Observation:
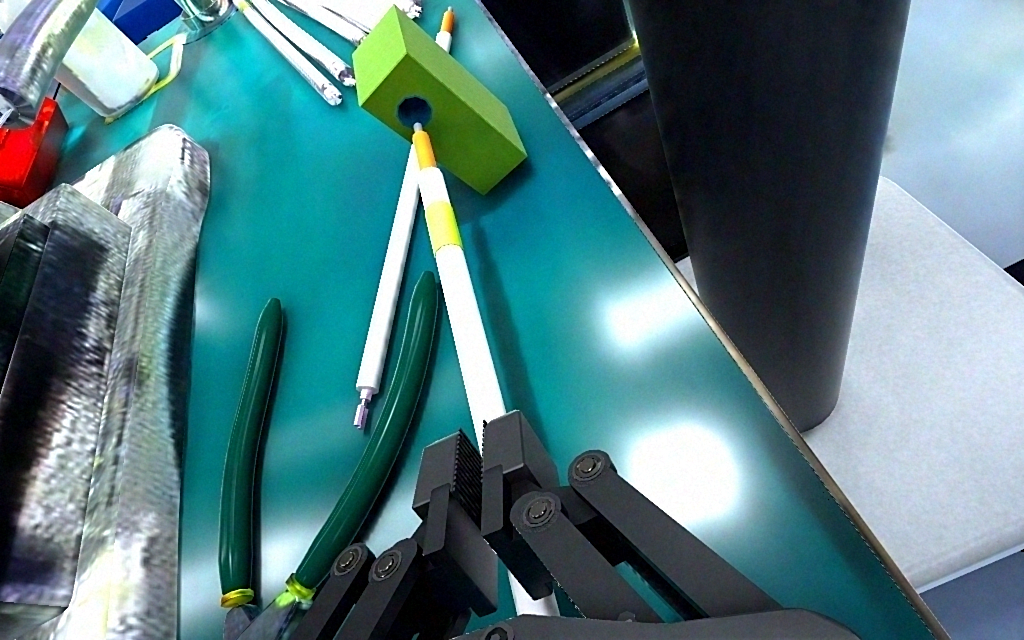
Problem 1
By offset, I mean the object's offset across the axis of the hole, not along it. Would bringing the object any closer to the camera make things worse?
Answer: No
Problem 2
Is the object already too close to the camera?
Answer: No
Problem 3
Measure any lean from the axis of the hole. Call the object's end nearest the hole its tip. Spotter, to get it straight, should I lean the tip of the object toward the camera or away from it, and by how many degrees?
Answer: Away from the camera, 4°
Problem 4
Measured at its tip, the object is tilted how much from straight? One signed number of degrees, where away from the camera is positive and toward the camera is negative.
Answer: -4°
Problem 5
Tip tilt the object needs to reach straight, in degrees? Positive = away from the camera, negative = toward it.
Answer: +4°
